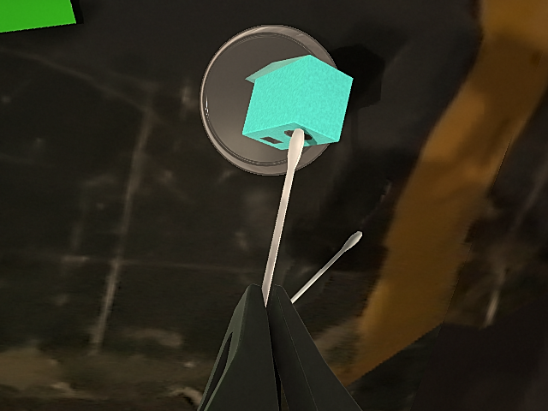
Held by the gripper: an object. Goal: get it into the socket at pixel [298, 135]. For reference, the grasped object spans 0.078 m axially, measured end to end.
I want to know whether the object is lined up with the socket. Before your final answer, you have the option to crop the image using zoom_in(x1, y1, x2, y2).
zoom_in(260, 80, 380, 200)
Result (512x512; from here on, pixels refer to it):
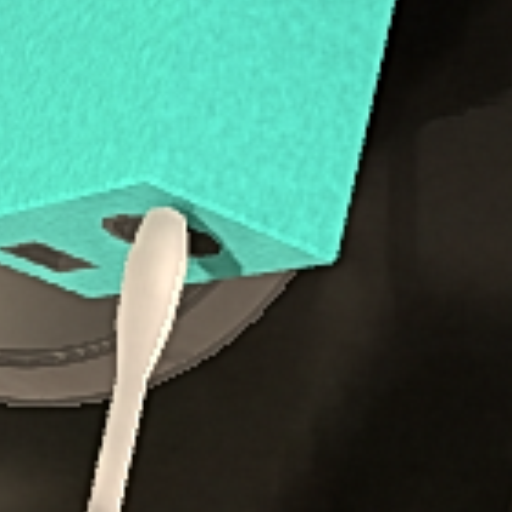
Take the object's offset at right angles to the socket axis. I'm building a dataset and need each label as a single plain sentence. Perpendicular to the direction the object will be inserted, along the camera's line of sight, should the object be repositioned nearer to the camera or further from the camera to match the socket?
It should be repositioned further from the camera.
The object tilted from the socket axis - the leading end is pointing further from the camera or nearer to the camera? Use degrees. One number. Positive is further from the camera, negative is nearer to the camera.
16
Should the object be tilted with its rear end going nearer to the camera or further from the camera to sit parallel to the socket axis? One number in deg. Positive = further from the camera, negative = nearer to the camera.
16
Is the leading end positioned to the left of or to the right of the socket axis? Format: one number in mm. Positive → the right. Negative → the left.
0
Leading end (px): (168,207)
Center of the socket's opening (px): (161,236)
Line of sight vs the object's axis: 58 degrees
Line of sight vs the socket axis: 74 degrees
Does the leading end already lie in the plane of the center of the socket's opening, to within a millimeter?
Yes
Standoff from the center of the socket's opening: 0 mm
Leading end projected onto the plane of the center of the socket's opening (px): (169,205)
